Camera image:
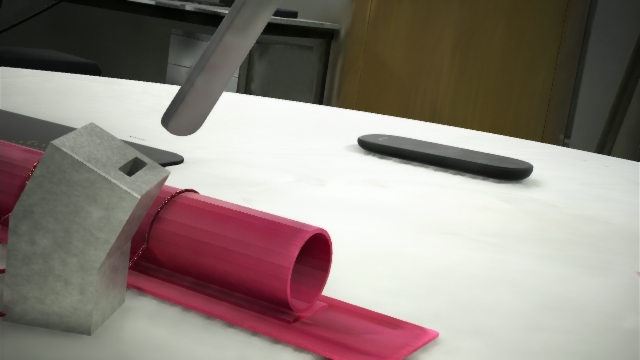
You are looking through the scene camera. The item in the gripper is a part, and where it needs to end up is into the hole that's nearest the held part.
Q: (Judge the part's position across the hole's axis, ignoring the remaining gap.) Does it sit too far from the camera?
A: No.

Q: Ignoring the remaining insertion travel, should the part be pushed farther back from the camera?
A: Yes.

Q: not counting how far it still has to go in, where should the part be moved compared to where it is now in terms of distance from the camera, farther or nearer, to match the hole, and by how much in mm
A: farther, 2.9 mm

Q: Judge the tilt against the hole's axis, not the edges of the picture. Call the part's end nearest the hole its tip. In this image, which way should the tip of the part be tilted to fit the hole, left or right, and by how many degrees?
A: Right, 2 degrees

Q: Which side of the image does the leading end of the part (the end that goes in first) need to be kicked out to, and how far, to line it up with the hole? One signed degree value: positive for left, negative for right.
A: -2°

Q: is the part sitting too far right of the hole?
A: yes

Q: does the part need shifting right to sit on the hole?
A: no

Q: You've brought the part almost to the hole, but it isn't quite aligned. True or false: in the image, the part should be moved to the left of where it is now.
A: True
